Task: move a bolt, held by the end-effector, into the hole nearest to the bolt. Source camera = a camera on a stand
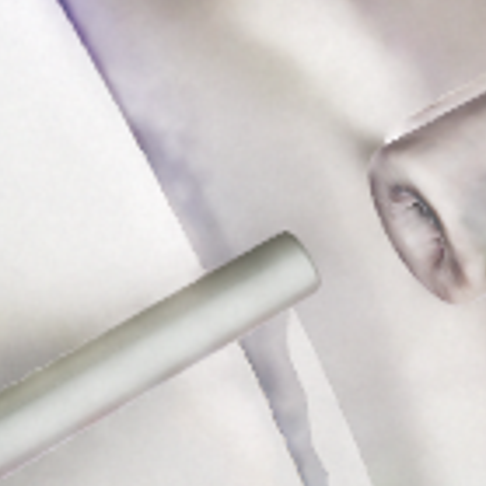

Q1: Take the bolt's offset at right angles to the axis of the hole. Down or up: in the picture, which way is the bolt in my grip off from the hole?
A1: up

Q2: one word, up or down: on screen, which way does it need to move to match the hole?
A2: down

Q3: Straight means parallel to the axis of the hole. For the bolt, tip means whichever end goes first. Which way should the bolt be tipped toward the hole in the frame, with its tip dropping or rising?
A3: dropping

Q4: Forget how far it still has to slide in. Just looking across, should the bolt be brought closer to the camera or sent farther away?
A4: closer

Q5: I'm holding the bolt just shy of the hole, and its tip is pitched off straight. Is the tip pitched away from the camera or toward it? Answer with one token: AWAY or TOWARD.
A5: TOWARD

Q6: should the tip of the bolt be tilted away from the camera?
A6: yes
